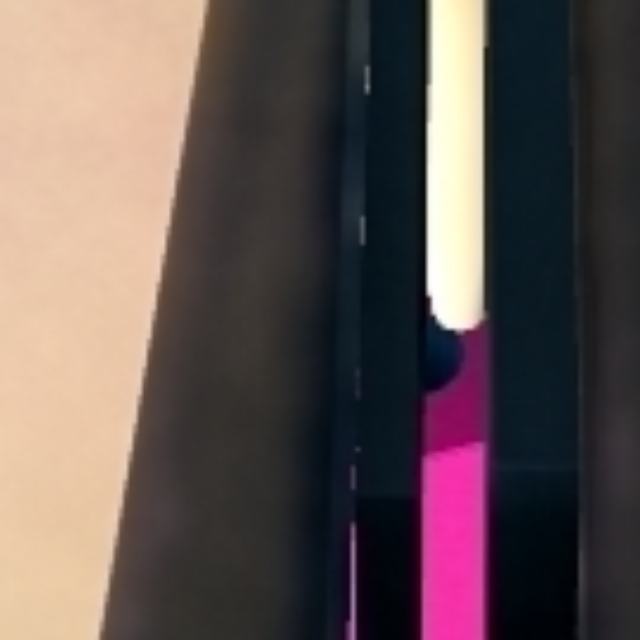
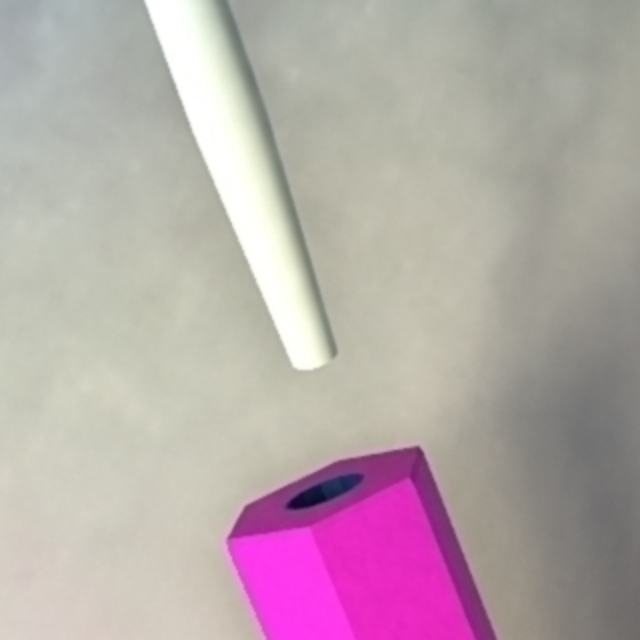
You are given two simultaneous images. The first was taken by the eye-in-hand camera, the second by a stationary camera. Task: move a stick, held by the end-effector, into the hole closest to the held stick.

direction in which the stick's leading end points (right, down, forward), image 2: [0.27, 0.82, 0.50]
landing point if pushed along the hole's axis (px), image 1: [462, 384]
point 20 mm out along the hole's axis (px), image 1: [406, 175]
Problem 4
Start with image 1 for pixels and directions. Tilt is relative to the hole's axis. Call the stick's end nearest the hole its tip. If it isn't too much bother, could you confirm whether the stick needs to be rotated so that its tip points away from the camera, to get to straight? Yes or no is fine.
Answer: No
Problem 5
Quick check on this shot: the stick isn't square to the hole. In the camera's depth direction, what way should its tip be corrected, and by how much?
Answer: Toward the camera, 15°
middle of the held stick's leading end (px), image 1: [459, 305]
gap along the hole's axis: 9.1 mm
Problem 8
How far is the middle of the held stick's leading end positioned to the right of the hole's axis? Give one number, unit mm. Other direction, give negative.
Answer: 2.7
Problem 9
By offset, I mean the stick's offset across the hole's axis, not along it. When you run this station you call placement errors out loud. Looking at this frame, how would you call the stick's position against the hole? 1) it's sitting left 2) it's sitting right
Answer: 2
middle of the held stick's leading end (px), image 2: [317, 362]
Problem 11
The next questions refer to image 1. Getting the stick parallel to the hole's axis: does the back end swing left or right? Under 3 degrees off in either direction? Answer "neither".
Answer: neither
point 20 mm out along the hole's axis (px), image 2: [216, 227]
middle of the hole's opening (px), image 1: [416, 354]
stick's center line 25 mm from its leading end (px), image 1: [460, 175]
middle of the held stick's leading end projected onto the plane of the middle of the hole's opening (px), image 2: [365, 482]
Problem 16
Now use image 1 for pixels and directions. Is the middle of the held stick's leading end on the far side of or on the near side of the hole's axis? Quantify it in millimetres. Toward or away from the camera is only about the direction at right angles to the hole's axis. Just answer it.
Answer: 2.2 mm to the near side
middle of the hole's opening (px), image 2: [324, 491]
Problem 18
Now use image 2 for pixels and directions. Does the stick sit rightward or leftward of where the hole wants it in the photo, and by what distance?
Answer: Rightward, 2.9 mm
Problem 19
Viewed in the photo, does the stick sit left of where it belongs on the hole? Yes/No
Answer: No
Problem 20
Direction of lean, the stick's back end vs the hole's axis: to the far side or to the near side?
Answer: near side
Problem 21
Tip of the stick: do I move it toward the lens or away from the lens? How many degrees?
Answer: Toward the lens, 15°
